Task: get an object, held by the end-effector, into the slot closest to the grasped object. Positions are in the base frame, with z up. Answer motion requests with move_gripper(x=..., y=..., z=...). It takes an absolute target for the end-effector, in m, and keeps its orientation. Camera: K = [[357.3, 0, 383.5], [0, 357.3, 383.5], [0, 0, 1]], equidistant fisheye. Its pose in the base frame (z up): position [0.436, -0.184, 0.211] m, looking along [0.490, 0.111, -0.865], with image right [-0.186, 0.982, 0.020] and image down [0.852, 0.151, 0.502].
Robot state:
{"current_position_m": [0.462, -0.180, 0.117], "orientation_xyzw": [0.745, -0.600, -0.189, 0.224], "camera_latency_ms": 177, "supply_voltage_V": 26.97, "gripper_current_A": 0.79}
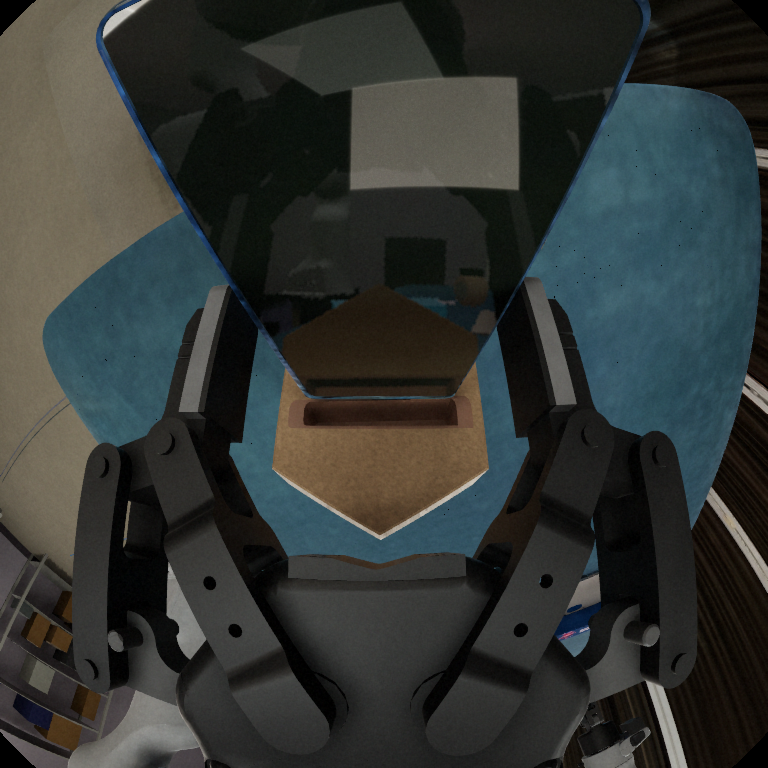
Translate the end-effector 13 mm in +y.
move_gripper(x=0.462, y=-0.167, z=0.117)

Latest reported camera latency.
177 ms
